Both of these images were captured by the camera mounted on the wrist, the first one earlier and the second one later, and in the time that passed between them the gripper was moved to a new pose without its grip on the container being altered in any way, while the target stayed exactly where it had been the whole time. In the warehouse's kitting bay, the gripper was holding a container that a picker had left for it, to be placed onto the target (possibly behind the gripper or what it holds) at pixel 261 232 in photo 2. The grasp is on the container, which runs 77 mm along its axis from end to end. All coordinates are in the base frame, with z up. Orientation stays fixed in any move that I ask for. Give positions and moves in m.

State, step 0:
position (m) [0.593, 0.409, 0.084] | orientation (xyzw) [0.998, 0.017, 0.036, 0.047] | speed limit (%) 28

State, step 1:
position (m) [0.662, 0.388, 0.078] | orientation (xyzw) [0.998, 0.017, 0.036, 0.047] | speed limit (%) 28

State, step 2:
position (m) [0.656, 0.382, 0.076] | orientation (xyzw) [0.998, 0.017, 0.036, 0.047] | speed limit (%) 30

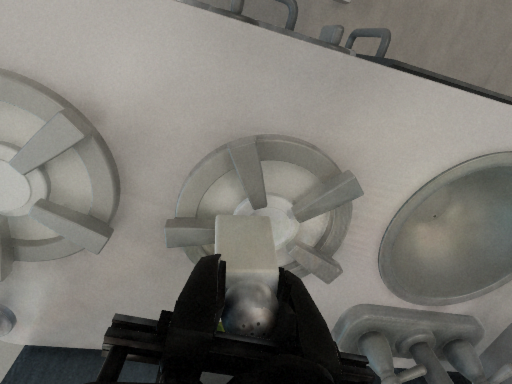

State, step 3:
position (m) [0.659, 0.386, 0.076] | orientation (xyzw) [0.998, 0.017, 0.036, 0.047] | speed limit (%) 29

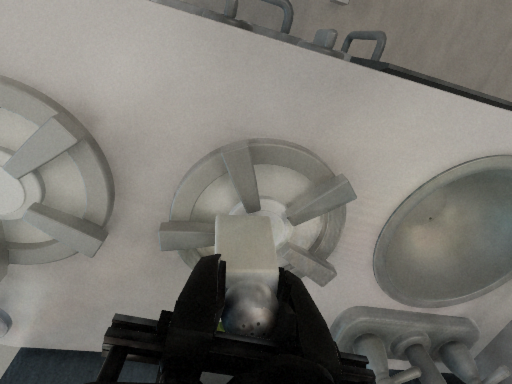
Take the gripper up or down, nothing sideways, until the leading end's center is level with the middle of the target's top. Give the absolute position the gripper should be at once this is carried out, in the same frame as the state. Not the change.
[0.659, 0.386, 0.057]

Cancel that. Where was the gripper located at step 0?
[0.593, 0.409, 0.084]
